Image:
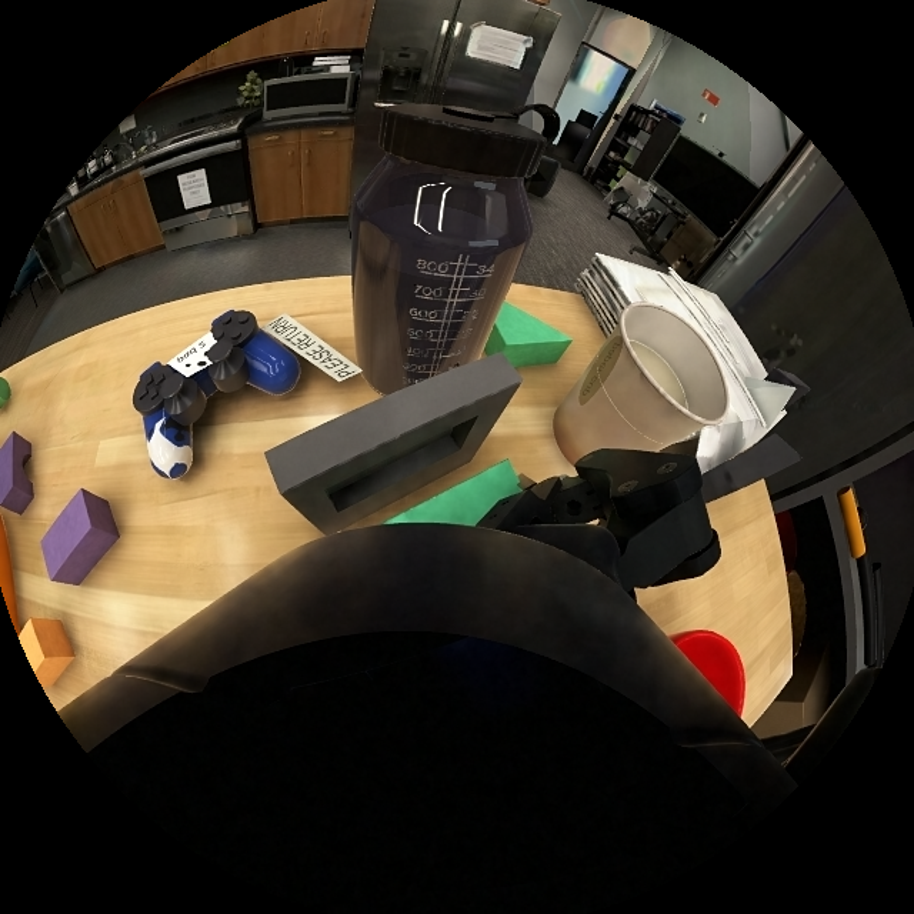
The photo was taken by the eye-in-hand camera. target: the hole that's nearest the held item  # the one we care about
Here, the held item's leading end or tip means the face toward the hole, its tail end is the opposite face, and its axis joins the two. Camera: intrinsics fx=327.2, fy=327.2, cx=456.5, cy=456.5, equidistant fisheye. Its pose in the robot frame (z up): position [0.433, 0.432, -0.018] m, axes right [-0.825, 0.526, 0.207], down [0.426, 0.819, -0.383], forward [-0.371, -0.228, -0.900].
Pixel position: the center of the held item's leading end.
(441, 496)
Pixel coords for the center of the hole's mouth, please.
(403, 466)
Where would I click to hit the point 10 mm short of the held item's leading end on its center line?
(450, 514)
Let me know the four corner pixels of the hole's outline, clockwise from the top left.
(324, 490), (478, 415), (460, 449), (337, 512)
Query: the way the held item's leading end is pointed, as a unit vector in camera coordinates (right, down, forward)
[-0.45, -0.88, 0.17]
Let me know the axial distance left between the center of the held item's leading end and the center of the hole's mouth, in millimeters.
21
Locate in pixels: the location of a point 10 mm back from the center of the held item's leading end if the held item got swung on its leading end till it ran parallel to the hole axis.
(452, 513)
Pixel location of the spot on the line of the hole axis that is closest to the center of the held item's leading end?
(425, 503)
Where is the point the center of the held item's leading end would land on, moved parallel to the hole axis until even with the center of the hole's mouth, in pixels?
(420, 461)
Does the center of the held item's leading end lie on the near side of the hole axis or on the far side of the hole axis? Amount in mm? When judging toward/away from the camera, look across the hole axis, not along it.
Unclear from this view: somewhere between 3 mm to the far side and 13 mm to the far side. A closer look or another angle would help.
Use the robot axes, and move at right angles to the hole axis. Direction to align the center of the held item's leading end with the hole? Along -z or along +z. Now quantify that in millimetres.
5 mm +z
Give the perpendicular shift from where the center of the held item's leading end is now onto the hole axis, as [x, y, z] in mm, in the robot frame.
[10.4, 0.0, 5.1]
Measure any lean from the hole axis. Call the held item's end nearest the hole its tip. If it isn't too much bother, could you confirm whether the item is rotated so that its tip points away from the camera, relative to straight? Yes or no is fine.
No
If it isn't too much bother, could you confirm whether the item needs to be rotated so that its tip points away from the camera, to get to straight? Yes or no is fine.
Yes
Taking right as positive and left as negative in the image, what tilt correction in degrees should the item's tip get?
-5°
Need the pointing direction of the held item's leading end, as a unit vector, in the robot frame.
[-0.07, -0.99, 0.09]
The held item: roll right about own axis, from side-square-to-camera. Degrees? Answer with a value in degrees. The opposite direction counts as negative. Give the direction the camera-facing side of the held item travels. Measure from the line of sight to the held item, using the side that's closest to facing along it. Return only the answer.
-9
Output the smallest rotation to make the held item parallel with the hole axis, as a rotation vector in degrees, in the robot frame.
[5, 0, 4]
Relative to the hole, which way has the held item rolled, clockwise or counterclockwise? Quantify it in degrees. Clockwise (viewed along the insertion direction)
25 degrees counterclockwise
